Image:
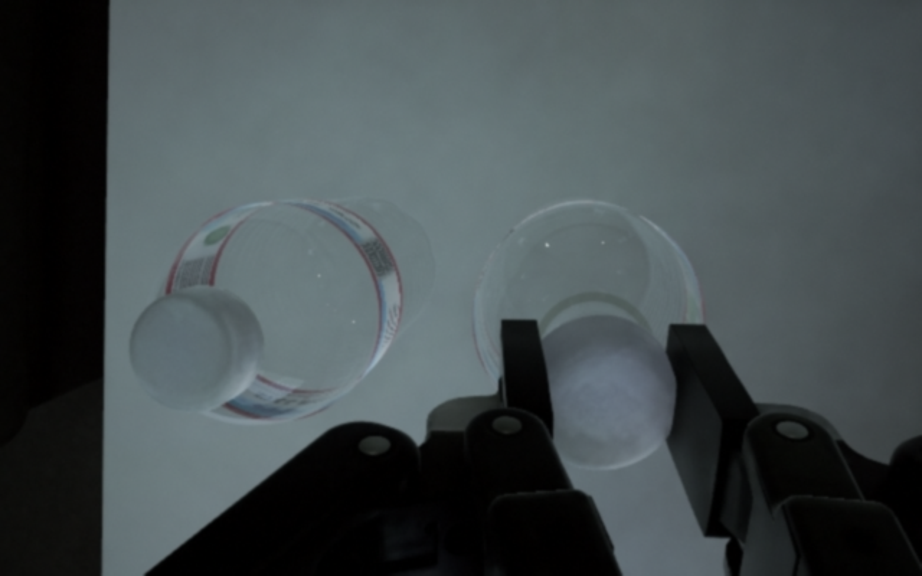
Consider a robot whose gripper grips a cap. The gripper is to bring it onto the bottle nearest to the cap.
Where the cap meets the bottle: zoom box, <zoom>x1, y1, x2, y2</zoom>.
<zoom>500, 250, 740, 490</zoom>
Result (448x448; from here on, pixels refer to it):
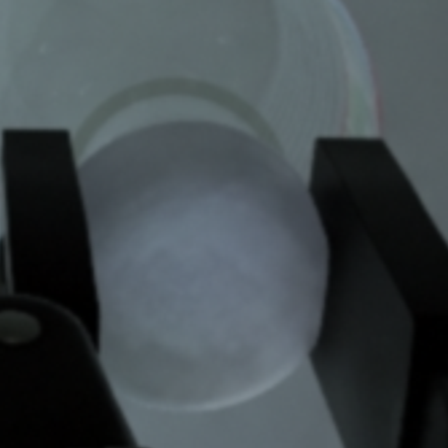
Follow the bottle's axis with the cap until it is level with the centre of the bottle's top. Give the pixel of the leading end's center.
[173, 208]
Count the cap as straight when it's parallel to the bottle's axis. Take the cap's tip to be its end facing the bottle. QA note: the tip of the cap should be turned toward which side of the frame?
Right
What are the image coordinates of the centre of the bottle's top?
[178, 210]
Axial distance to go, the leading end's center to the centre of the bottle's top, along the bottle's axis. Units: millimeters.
Hard to tell when looking along the axis: probably 3 to 23 mm. A side view would help.
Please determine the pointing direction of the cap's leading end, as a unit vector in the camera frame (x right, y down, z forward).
[0.01, -0.39, 0.92]
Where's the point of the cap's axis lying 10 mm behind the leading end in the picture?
[193, 291]
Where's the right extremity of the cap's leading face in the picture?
[316, 239]
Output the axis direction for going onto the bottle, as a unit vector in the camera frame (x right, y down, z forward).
[0.11, -0.13, 0.99]
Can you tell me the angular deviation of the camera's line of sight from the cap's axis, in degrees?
30°
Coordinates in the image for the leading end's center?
[180, 241]
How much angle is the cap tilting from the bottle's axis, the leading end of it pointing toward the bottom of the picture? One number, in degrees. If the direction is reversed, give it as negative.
-16
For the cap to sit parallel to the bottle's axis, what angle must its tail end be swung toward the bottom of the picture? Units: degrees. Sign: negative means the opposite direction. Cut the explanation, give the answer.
-16
